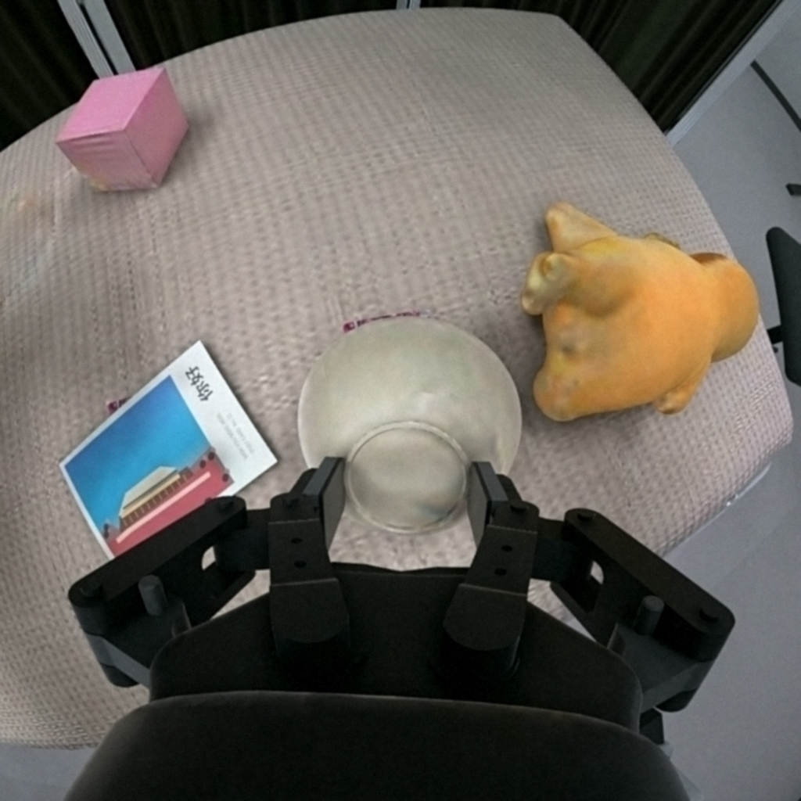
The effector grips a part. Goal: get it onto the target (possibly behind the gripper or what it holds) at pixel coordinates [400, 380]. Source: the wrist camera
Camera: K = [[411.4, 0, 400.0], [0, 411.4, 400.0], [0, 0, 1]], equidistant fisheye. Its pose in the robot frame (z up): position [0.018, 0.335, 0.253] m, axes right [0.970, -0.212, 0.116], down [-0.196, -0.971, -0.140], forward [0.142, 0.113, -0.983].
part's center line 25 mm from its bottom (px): (408, 446)
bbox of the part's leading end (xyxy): [298, 315, 520, 521]
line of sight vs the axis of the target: 13°
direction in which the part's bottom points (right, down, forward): [0.04, -0.29, 0.96]
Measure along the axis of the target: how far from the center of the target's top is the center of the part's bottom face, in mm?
Hard to tell from nearly end-on: roughly 25 to 52 mm. A look from the side would settle it.
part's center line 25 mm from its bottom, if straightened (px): (416, 423)
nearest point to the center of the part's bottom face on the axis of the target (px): (410, 365)
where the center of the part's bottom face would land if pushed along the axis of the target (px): (399, 432)
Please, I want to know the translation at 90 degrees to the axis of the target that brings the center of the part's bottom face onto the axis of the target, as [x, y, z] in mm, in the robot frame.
[7.7, 32.0, 0.0]
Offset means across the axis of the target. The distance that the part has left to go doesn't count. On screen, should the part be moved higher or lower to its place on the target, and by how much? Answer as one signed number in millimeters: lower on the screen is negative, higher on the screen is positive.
+33 mm
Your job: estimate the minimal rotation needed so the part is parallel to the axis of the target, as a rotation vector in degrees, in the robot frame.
[-22, 13, 0]
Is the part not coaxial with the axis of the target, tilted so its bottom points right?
yes
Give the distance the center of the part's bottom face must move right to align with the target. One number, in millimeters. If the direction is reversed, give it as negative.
1
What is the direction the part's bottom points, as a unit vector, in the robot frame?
[0.23, 0.38, -0.90]
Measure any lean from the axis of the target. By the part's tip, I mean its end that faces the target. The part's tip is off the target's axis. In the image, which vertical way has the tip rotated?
Up
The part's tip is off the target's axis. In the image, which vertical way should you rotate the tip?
Down
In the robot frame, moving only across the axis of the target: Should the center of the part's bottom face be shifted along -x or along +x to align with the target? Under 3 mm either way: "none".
+x
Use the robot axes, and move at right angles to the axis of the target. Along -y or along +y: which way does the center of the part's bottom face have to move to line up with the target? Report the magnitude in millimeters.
32 mm +y
